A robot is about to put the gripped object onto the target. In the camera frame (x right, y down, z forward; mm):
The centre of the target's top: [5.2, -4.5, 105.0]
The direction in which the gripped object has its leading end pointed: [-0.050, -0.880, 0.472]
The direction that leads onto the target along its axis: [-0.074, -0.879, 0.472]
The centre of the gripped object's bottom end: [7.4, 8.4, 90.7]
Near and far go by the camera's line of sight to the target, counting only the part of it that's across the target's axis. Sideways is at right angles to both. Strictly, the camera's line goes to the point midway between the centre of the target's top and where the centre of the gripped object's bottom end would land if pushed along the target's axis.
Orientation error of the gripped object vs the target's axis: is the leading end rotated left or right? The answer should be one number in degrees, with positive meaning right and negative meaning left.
+1.4
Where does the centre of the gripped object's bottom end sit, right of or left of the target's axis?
right
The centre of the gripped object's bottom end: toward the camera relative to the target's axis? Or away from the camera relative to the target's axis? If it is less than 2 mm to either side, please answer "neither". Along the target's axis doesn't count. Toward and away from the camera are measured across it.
toward
